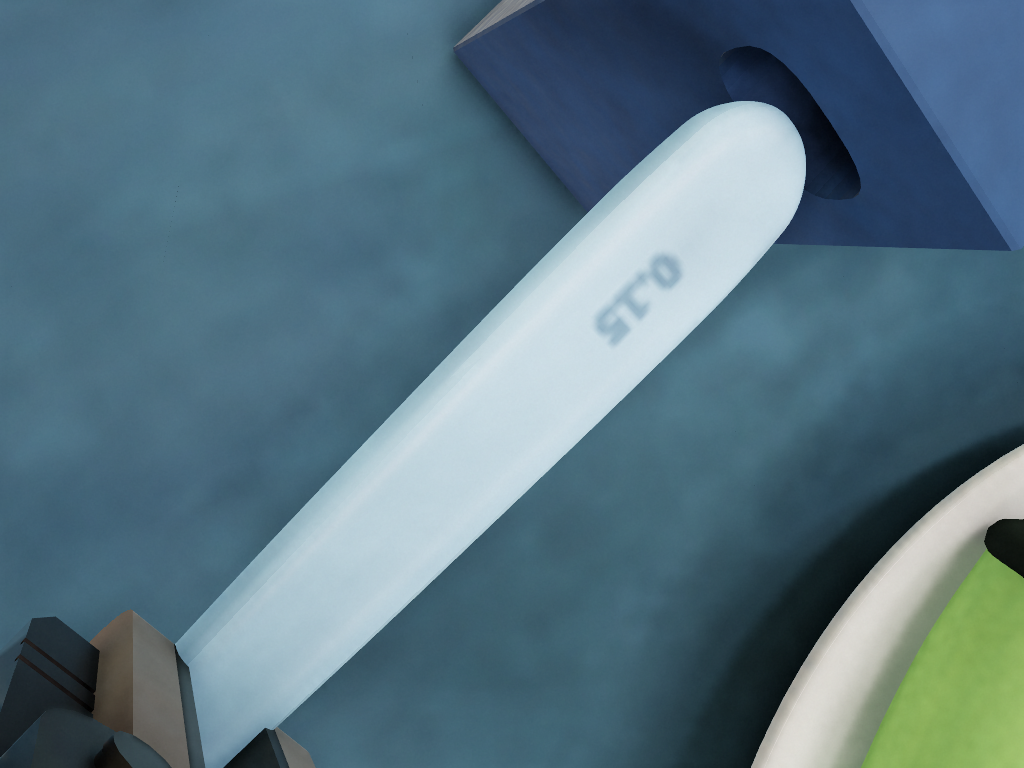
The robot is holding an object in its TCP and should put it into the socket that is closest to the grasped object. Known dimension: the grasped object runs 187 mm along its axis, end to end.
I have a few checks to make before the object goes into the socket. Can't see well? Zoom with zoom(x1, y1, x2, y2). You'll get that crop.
zoom(404, 0, 1024, 620)
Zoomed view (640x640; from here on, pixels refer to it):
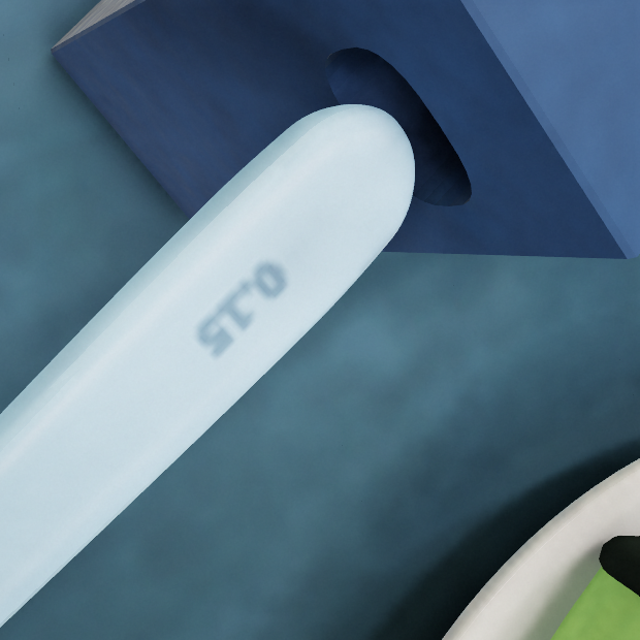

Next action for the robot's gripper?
Swing the object's back end 3.1° right and 6.6° to the near side, pivoting on its leading end. Shift the object 3.3 mm to the far side. Then push it straight in.
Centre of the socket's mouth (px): (397, 130)
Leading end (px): (399, 127)
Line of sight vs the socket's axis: 61.3°
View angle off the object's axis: 67.7°
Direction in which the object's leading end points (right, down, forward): [0.73, -0.69, 0.02]
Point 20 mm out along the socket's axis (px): (260, 274)
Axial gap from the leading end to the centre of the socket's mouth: 1.4 mm
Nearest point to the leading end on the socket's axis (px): (388, 140)
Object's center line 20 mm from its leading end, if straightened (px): (257, 276)
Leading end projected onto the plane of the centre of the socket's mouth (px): (409, 116)
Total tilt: 7.3°
